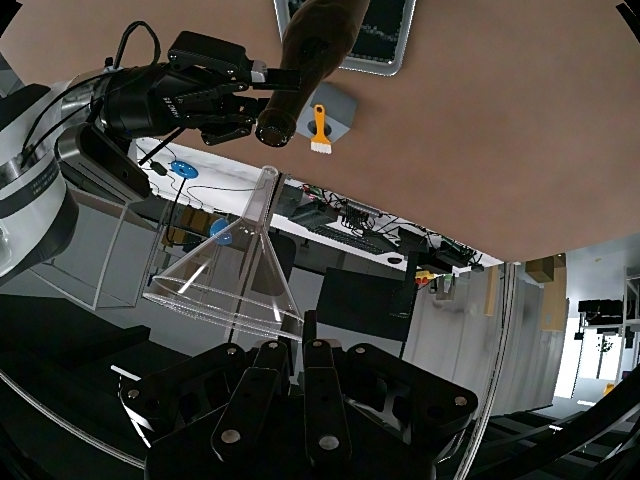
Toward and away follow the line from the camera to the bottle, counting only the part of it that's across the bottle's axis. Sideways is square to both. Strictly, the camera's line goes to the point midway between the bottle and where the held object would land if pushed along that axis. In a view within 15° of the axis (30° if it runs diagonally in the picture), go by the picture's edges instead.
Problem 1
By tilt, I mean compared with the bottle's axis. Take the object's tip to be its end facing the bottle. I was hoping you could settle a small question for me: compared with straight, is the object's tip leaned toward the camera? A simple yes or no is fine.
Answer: No

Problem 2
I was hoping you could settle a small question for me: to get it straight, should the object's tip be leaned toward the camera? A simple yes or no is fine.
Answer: Yes

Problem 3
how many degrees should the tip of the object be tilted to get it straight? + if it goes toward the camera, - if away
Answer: +10°

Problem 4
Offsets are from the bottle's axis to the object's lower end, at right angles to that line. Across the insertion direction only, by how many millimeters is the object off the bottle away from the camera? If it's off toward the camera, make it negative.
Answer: -6 mm

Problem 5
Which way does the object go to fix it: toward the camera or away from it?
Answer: Away from the camera, 6 mm.

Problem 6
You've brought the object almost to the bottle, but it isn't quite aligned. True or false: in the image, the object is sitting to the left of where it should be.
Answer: False

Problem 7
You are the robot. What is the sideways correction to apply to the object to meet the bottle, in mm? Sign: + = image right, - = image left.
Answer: -9 mm

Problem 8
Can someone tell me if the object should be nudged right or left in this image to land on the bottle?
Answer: It should be nudged left.
